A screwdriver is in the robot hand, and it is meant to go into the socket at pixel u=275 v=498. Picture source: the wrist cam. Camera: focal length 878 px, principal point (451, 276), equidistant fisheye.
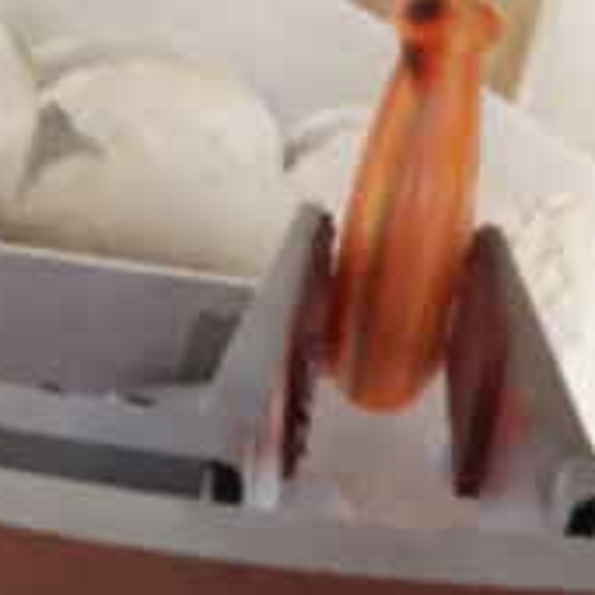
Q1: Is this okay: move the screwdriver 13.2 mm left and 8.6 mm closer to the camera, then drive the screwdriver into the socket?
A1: Yes. It's already straight, so go ahead.

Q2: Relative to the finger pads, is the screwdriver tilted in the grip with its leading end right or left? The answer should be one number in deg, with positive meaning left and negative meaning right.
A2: 3
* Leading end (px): (374, 404)
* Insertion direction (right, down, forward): [-0.20, 0.94, 0.27]
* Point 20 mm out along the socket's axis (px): (291, 386)
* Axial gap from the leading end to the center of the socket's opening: 15.6 mm
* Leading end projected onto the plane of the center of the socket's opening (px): (358, 485)
